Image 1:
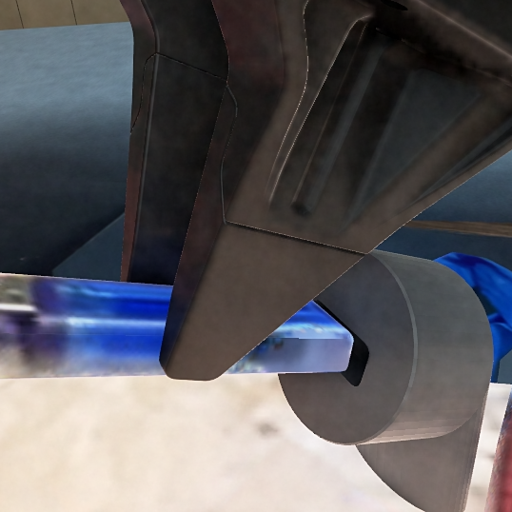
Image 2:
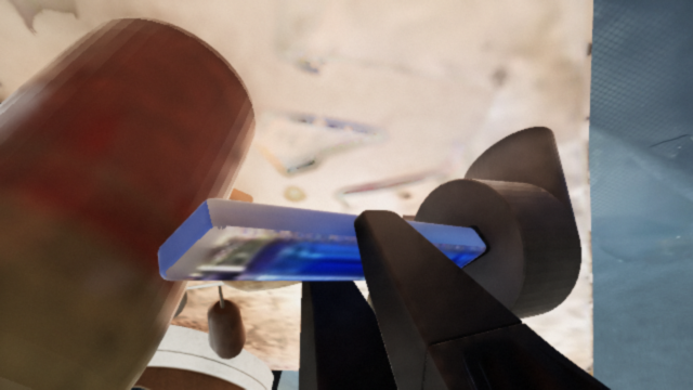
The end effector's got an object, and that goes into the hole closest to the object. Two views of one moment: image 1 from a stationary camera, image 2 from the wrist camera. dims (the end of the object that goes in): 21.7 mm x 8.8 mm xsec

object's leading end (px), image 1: [328, 331]
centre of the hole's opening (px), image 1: [334, 340]
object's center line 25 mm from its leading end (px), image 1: [235, 328]
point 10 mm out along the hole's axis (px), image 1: [302, 339]
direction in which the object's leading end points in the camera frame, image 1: [0.85, 0.13, 0.51]
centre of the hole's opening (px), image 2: [458, 252]
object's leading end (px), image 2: [458, 255]
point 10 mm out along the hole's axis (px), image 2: [435, 253]
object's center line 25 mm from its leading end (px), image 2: [395, 251]
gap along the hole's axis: 2 mm
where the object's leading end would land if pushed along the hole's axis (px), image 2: [463, 255]
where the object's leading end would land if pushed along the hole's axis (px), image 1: [334, 331]
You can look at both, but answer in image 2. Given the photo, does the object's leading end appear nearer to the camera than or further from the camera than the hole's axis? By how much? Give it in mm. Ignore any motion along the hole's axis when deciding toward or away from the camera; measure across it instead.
2 mm nearer
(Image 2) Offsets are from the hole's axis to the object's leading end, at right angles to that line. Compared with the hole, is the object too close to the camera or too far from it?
Too close
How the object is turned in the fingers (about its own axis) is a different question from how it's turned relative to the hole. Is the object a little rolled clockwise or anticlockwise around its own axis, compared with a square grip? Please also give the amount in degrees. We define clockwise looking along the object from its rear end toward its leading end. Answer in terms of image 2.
2° anticlockwise
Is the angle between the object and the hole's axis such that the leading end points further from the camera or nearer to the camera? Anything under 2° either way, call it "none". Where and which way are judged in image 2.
none
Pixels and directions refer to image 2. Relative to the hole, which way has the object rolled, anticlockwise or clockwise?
anticlockwise
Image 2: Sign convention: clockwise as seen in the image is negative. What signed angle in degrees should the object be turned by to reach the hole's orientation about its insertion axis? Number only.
-4
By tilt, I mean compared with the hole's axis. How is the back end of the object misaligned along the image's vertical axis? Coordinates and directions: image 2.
Tilted up
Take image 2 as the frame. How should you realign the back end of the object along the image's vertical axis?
Tilt it down
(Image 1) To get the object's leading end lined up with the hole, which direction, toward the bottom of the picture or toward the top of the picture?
down
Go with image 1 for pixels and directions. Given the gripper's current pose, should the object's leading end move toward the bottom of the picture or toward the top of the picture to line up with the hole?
down
